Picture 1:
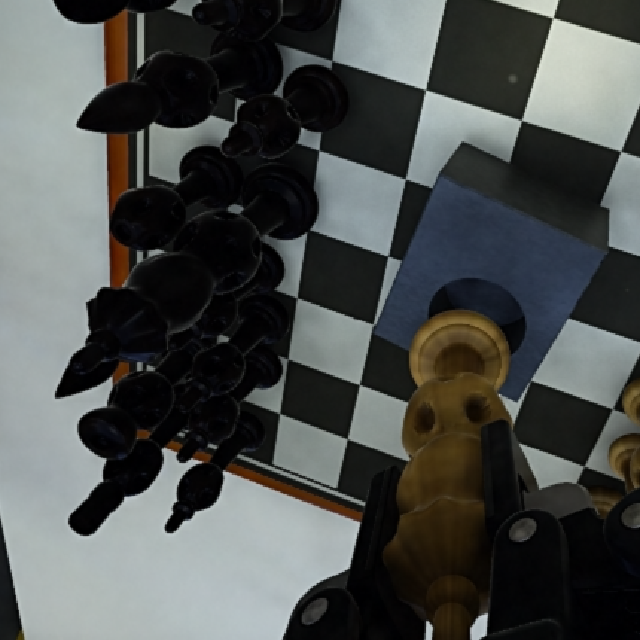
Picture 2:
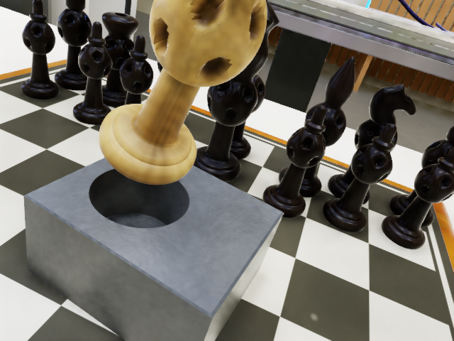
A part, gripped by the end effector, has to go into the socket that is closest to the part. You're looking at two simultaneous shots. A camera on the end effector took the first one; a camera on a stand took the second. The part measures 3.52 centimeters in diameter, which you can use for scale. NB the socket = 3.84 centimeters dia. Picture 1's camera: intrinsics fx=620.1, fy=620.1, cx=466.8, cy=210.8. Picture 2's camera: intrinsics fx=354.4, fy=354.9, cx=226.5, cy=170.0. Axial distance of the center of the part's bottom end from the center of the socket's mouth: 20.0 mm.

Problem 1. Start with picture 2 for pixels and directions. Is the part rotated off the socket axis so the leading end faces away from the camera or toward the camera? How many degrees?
Away, 15°
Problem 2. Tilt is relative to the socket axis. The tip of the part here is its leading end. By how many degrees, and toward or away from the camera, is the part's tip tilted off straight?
15 degrees, away from the camera.
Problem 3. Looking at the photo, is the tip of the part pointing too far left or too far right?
It's pointing too far left.
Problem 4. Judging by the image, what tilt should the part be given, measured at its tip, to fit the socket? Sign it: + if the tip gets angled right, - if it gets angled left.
10°
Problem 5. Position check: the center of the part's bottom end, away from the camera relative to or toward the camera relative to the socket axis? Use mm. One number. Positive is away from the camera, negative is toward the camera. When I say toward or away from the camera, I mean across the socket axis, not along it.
+2.0
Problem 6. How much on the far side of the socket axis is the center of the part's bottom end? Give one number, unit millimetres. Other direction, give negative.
+2.0
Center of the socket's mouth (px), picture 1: [476, 322]
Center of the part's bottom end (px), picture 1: [459, 354]
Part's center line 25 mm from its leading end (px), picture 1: [459, 387]
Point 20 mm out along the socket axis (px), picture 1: [464, 353]
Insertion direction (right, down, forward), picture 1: [0.22, -0.40, 0.89]
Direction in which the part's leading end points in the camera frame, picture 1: [0.00, -0.19, 0.98]
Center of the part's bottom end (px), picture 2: [147, 147]
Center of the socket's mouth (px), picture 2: [141, 194]
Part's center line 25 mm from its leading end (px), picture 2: [169, 97]
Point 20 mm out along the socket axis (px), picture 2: [148, 150]
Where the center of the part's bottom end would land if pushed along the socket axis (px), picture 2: [140, 190]
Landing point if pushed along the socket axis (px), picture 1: [471, 323]
